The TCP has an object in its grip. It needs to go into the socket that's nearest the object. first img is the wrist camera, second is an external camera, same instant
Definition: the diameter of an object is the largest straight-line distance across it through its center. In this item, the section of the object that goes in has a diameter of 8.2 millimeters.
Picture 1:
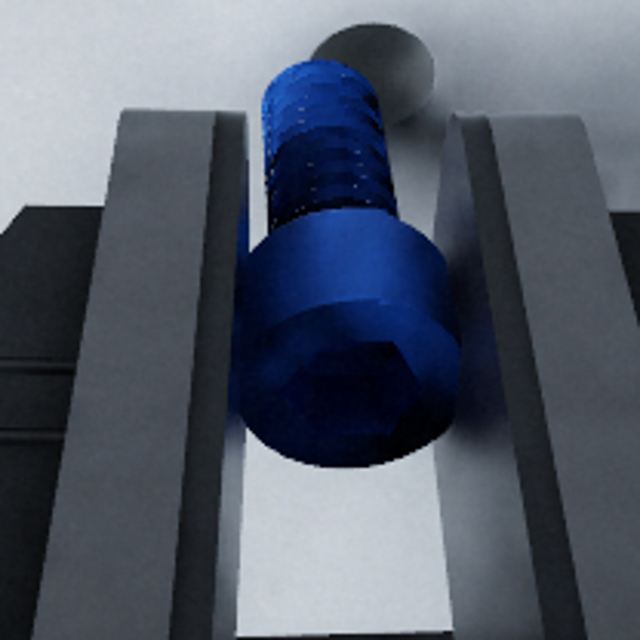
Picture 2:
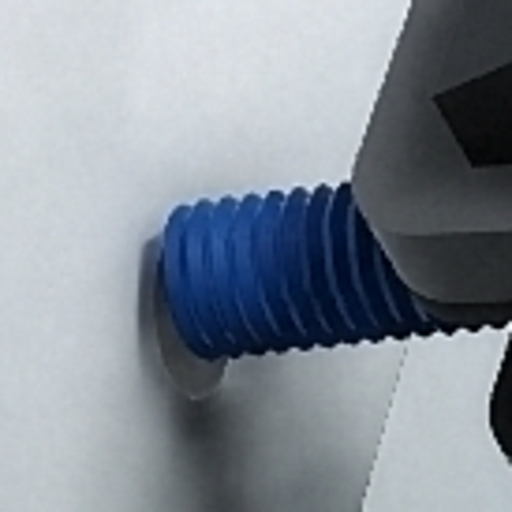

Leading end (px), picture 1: (320, 106)
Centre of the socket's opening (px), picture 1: (370, 78)
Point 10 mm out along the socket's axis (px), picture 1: (382, 169)
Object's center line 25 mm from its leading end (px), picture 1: (348, 349)
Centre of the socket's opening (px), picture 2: (196, 309)
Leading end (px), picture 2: (194, 281)
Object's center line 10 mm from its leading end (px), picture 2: (377, 260)
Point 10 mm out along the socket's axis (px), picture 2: (373, 301)
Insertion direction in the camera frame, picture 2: [-0.88, 0.08, 0.47]
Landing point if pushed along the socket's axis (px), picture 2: (164, 282)
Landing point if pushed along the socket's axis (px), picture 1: (319, 92)
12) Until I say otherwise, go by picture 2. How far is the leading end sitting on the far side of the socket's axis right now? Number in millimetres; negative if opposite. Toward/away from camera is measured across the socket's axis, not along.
-3.5
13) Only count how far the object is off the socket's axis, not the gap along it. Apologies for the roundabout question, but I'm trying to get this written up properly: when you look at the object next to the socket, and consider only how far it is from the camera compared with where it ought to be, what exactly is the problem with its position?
It's too close to the camera
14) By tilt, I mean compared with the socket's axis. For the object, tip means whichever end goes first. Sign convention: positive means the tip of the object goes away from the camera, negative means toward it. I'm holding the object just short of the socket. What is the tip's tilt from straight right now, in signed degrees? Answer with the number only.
-4
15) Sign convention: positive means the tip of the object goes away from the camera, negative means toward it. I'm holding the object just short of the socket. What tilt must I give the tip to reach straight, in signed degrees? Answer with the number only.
4
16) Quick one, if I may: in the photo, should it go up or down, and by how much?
Down, 1.4 mm
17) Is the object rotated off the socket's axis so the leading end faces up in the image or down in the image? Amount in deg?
Down, 3°
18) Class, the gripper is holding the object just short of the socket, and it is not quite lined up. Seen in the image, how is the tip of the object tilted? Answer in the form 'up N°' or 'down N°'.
down 3°
